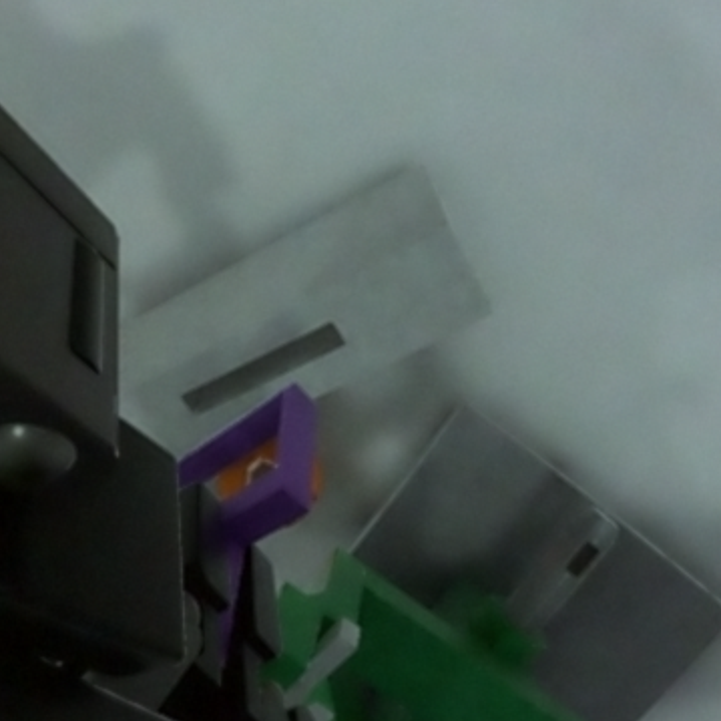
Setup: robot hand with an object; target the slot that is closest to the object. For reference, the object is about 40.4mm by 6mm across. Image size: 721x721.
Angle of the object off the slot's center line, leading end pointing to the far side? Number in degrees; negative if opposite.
-1
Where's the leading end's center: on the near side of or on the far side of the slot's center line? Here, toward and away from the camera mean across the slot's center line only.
Near side
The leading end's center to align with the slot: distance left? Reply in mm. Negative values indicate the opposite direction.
-6
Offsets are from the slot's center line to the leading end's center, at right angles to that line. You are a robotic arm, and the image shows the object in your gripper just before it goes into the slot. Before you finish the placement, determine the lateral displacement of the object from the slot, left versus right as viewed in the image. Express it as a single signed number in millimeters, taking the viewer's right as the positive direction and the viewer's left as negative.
-6 mm
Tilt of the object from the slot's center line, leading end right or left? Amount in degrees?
Right, 1°
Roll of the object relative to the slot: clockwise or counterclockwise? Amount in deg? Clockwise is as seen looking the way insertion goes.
Counterclockwise, 11°
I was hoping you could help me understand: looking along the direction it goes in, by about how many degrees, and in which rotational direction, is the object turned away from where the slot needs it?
11° counterclockwise
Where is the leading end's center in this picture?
(217, 444)
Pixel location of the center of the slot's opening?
(260, 371)
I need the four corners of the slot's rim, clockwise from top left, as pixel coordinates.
(179, 396), (332, 321), (346, 344), (194, 416)
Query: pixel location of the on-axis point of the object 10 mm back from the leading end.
(209, 482)
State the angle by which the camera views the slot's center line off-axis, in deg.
33°
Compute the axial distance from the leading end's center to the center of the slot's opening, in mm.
44 mm
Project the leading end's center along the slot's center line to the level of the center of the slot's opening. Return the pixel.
(241, 319)
